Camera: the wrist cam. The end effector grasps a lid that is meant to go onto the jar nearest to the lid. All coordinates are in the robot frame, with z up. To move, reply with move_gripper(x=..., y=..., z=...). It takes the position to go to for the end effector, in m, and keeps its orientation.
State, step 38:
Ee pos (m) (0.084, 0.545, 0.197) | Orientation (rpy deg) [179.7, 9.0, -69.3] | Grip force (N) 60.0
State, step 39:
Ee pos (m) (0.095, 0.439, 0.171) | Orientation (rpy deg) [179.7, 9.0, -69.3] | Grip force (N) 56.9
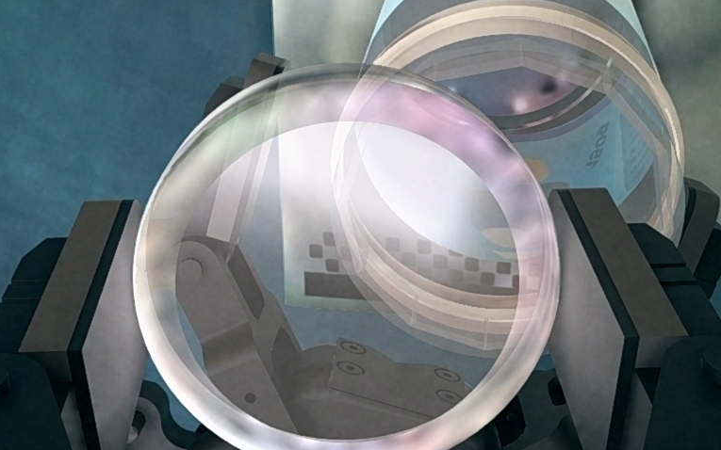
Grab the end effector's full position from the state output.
(0.095, 0.439, 0.171)

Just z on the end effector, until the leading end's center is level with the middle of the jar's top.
move_gripper(x=0.095, y=0.439, z=0.156)

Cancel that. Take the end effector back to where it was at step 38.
move_gripper(x=0.084, y=0.545, z=0.197)
